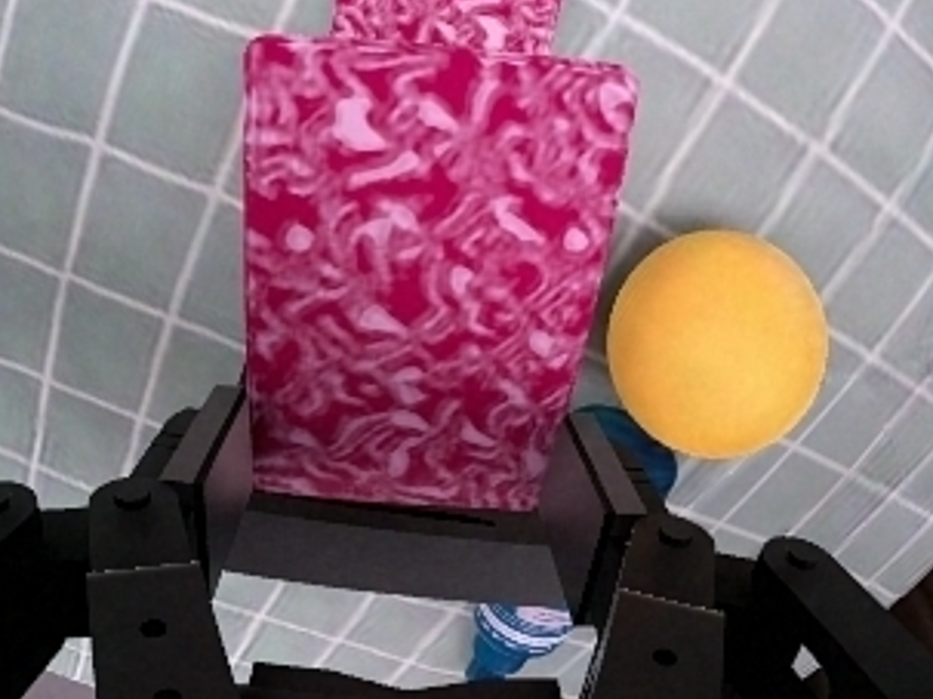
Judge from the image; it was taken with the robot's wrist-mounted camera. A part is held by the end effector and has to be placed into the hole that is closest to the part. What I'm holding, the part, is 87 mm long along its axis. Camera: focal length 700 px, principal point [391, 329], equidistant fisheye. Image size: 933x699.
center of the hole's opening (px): [376, 506]
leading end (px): [395, 503]
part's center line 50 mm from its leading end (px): [422, 279]
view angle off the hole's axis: 43°
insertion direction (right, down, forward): [-0.16, 0.83, 0.54]
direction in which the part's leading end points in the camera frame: [-0.08, 0.85, 0.53]
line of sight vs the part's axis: 44°
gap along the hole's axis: 23 mm
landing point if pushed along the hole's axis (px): [378, 572]
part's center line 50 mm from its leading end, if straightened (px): [448, 284]
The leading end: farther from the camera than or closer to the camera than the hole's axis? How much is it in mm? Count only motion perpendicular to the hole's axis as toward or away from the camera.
closer, 20 mm
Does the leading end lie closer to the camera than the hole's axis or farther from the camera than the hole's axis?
closer
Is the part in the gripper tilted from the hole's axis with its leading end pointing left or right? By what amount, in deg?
right, 5°
